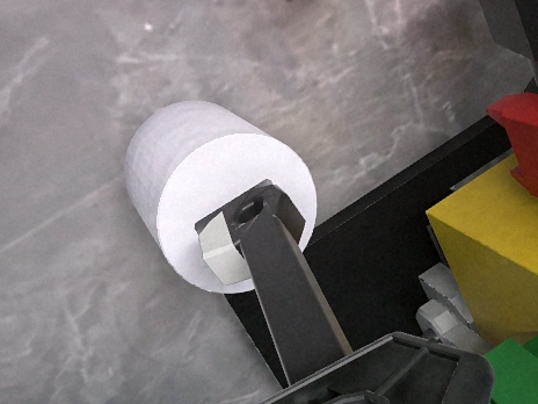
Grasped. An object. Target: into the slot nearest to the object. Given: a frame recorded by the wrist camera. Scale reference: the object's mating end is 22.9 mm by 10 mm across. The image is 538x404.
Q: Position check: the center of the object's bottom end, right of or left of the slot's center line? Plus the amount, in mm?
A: left, 4.3 mm
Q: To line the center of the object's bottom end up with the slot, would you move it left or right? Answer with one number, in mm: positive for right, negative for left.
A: 4.3
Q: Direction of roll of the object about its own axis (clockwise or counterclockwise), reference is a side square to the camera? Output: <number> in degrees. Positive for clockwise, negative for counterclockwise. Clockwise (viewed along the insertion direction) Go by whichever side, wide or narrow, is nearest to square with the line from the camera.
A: -13
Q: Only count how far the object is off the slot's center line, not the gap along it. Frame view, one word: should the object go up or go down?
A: down
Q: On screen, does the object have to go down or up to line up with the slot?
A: Down
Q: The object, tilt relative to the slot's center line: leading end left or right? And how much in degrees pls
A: right, 9°
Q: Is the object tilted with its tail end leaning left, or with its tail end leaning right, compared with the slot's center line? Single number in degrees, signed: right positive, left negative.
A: -9
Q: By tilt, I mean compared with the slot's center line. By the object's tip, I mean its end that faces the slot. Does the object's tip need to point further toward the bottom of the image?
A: Yes
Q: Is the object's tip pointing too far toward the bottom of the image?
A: No
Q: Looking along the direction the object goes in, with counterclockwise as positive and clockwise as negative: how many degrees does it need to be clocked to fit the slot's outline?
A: -7°
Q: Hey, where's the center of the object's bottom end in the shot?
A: [246, 215]
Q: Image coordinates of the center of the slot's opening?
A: [239, 216]
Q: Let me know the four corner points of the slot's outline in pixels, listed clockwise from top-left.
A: [192, 224], [269, 176], [286, 209], [211, 256]
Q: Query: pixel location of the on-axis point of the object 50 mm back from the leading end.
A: [294, 334]
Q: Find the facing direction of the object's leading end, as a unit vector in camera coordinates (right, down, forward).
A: [-0.10, -0.41, 0.91]
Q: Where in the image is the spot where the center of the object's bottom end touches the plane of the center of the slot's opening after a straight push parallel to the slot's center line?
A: [224, 194]
